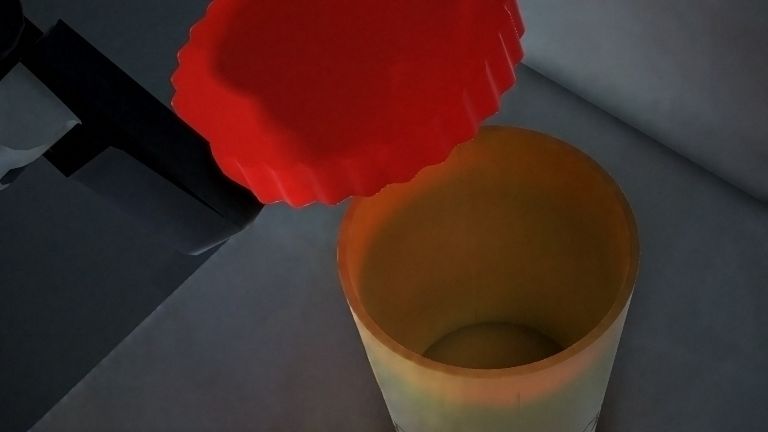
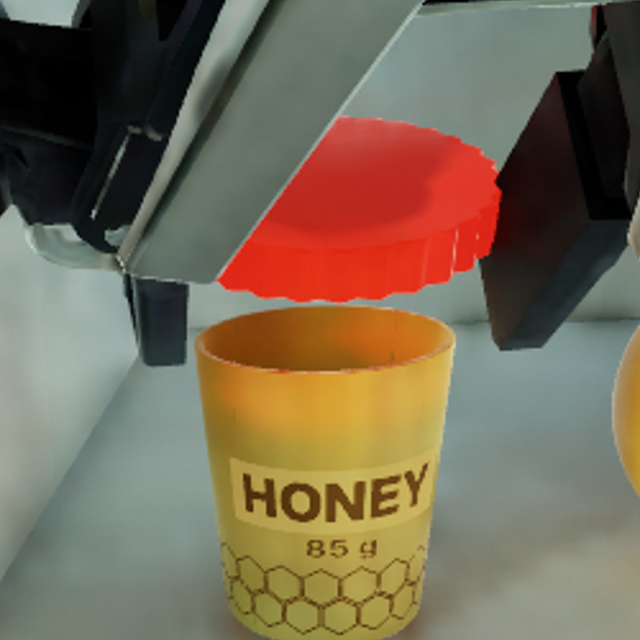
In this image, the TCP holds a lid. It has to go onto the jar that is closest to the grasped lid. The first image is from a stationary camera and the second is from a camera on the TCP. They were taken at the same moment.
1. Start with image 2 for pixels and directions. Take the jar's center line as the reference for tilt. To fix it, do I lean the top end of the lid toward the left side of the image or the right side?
Left side
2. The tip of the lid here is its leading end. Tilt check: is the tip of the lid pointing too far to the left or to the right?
left
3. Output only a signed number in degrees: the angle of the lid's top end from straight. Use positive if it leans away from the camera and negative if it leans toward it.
-15.1
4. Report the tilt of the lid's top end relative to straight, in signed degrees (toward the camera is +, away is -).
+15.1°
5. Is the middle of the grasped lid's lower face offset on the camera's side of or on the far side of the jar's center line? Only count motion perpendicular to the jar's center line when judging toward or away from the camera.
camera's side
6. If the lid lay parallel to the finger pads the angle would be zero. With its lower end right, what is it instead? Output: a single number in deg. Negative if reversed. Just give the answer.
1.5
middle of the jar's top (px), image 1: (487,243)
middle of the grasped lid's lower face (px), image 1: (354,74)
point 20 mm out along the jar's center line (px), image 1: (483,164)
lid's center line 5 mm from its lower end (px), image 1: (342,48)
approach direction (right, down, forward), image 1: [0.09, 0.56, 0.82]
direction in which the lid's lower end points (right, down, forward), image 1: [0.31, 0.64, 0.70]
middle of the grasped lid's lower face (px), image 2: (322,223)
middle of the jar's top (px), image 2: (321,335)
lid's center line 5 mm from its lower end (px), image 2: (324,192)
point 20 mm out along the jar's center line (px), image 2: (321,221)
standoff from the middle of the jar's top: 24 mm
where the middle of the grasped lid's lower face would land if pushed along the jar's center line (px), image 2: (322,373)
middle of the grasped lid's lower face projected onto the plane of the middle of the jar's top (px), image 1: (369,171)
